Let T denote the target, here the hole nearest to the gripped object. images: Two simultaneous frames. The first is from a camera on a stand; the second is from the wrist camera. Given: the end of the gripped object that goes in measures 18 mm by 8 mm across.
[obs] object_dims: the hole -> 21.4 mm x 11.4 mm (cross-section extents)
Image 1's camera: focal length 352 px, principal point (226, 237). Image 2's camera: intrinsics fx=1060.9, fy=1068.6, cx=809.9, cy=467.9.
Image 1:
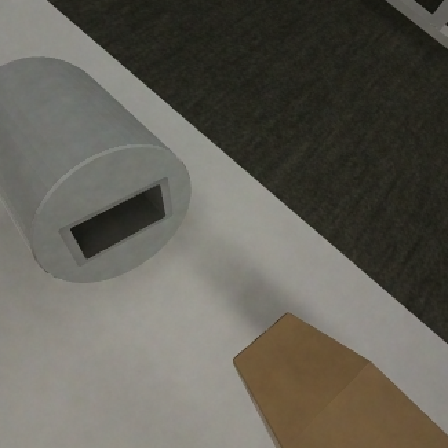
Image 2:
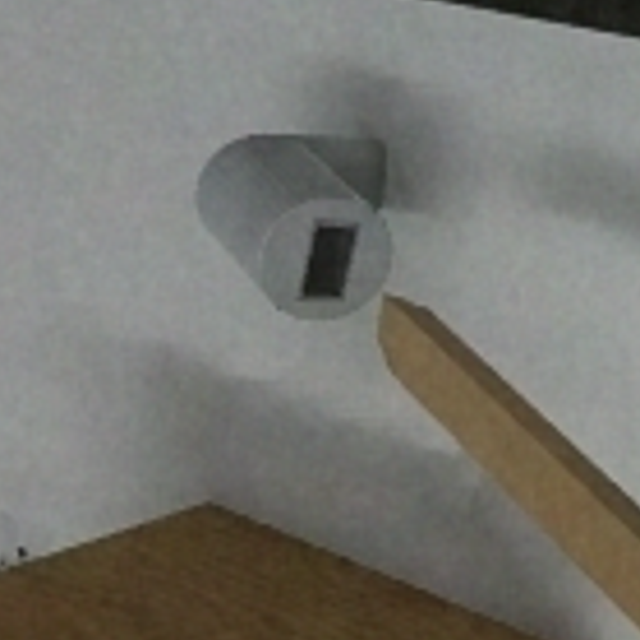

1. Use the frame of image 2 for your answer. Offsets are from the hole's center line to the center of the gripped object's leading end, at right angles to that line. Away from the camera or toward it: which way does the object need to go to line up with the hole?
away
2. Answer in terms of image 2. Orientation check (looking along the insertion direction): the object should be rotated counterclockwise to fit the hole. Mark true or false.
False
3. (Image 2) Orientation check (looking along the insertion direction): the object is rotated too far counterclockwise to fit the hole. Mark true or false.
True
